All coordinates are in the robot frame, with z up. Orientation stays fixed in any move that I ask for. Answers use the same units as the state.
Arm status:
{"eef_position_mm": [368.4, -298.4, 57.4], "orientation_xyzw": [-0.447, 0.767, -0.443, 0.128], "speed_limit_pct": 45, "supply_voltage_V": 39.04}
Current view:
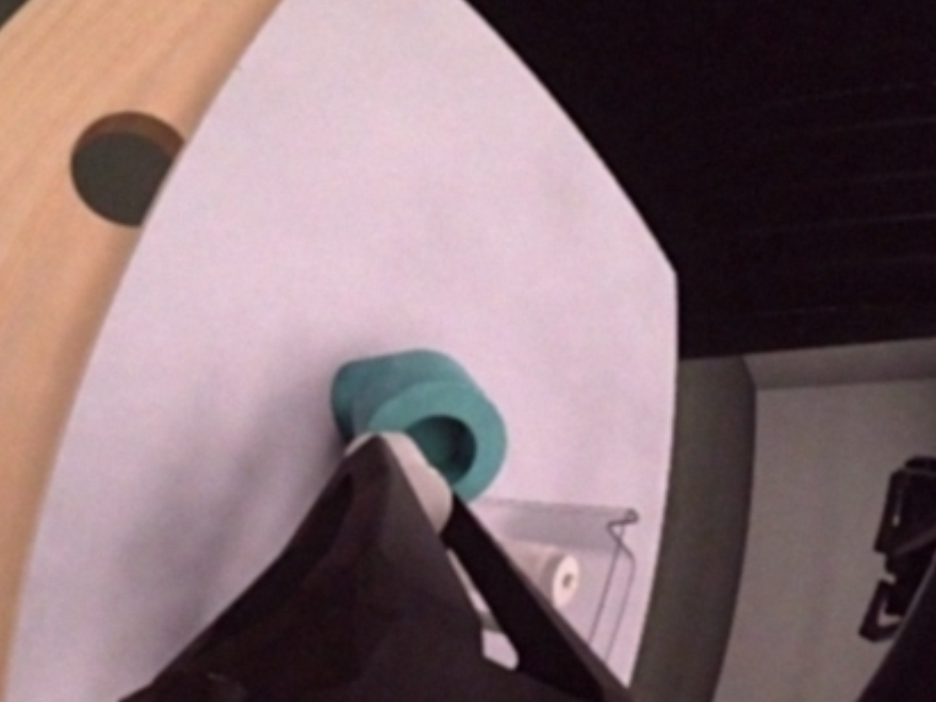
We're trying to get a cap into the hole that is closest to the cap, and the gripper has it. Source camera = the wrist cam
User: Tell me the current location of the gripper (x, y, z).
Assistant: [368.4, -298.4, 57.4]
